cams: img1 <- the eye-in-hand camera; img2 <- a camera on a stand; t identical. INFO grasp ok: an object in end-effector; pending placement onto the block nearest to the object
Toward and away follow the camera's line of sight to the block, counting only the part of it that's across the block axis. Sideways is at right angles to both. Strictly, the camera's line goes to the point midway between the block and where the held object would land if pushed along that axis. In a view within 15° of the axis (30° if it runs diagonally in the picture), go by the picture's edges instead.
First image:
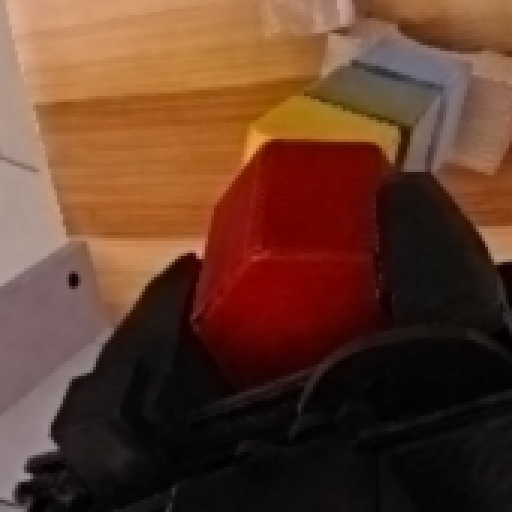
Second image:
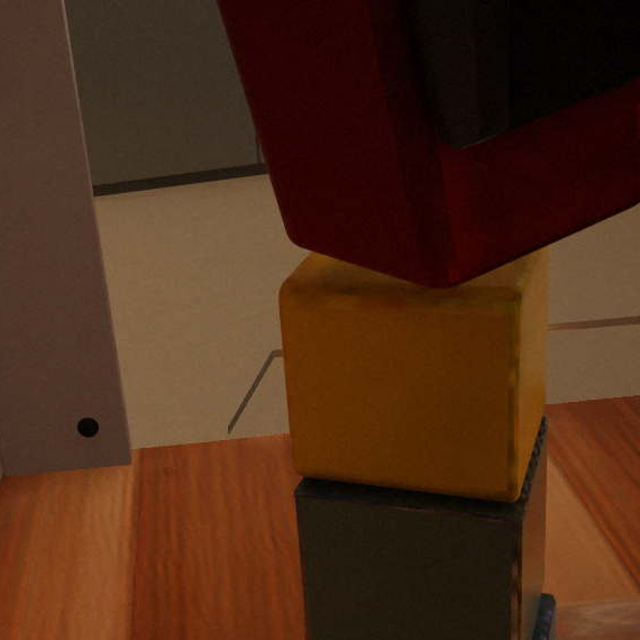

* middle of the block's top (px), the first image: (290, 206)
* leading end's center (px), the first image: (318, 219)
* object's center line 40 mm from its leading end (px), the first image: (315, 341)
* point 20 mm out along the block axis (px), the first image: (251, 242)
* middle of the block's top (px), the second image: (416, 250)
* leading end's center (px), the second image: (456, 168)
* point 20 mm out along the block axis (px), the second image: (411, 99)
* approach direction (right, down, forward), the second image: [0.16, 0.91, 0.39]
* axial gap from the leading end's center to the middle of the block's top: 14.0 mm
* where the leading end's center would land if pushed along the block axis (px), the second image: (458, 281)
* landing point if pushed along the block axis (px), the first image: (342, 194)

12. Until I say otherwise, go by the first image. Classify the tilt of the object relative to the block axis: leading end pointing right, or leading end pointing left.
left

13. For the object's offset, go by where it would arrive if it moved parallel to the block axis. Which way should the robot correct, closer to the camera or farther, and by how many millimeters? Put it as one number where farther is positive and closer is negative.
+11.6 mm
